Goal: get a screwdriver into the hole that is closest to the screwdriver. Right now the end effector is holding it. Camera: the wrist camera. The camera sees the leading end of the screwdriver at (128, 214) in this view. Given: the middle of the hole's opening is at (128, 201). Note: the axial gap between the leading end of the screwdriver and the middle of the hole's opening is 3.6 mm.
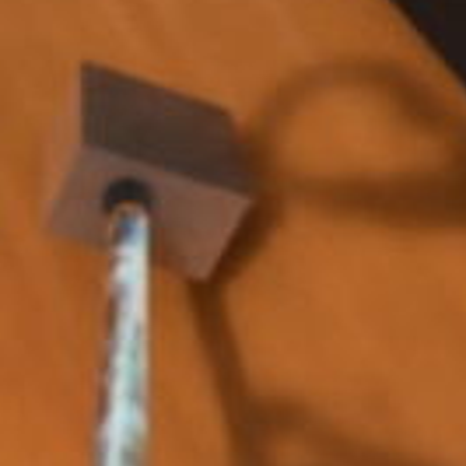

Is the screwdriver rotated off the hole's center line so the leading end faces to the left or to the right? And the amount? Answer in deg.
1 degree right
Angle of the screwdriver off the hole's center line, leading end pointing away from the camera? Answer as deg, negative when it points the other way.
4
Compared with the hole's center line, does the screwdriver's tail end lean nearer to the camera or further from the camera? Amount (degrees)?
4 degrees nearer
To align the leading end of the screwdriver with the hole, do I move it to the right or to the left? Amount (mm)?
0.2 mm right
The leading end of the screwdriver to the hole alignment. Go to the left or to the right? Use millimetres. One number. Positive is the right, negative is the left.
0.2
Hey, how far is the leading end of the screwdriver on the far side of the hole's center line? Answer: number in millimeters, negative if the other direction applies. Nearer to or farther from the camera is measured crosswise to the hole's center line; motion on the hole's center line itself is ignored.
0.4
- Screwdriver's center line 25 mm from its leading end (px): (133, 295)
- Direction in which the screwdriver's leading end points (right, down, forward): [-0.01, -0.49, 0.87]
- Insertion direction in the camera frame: [-0.03, -0.54, 0.84]
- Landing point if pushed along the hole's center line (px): (127, 202)
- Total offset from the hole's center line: 0.4 mm
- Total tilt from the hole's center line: 4 degrees
